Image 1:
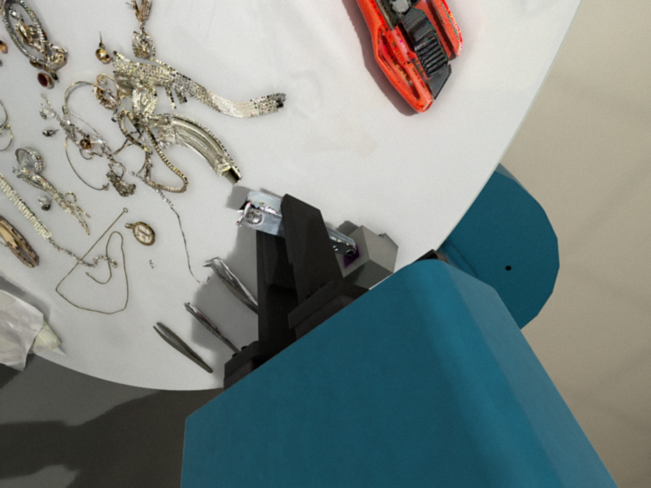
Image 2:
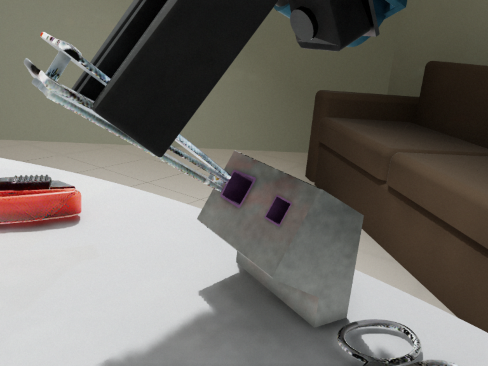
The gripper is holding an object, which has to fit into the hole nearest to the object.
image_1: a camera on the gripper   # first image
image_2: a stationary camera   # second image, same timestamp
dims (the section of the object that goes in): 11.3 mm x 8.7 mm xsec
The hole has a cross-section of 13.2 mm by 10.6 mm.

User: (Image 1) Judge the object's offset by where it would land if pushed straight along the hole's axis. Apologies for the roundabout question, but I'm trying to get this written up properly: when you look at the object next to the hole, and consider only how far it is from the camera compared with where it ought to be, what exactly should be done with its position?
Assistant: Move it farther from the camera
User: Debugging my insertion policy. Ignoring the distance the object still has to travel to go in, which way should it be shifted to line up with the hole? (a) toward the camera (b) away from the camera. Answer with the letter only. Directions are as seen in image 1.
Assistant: b
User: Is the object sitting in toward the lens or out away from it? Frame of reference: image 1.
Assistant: in
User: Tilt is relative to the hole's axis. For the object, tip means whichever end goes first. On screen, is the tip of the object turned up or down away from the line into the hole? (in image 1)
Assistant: up
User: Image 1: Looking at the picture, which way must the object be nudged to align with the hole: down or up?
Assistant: Down
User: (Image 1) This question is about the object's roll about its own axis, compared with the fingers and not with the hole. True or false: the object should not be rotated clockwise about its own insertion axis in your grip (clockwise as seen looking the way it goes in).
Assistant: True
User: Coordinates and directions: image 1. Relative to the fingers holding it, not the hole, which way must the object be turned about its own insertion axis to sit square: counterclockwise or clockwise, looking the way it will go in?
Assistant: Counterclockwise
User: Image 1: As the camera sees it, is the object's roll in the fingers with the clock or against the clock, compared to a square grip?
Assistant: with the clock
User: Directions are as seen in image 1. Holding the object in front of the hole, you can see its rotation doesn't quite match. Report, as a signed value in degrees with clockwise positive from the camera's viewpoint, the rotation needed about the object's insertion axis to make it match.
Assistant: -4 degrees
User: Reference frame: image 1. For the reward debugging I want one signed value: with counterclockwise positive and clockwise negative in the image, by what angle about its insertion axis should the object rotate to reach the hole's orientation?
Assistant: 4°
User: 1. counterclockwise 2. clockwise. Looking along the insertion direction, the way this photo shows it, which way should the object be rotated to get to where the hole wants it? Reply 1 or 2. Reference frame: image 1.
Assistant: 1
